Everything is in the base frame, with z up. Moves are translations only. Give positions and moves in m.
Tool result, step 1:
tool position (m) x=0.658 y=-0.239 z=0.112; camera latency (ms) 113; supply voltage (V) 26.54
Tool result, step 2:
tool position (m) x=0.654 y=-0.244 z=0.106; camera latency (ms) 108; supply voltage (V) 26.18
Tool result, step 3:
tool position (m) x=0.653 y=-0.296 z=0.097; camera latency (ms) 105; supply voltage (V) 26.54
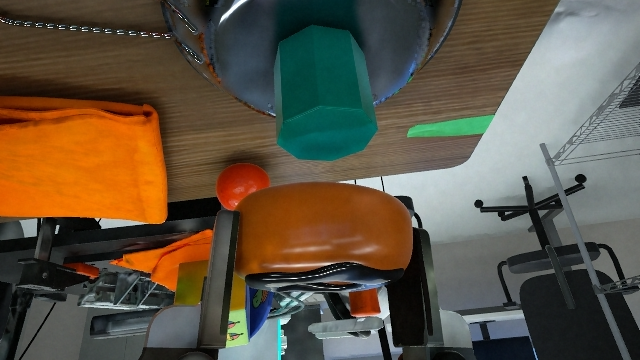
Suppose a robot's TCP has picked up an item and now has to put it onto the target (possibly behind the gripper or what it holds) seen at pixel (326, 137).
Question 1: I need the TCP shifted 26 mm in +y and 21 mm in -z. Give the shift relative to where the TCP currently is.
x=0.000 y=0.026 z=-0.021
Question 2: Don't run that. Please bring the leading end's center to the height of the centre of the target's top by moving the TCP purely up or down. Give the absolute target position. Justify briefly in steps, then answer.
Now at x=0.653 y=-0.296 z=0.097
Move by x=0.000 y=0.000 z=-0.028
x: 0.653 + 0.000 = 0.653
y: -0.296 + 0.000 = -0.296
z: 0.097 - 0.028 = 0.069
=> x=0.653 y=-0.296 z=0.069
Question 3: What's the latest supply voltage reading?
26.54 V
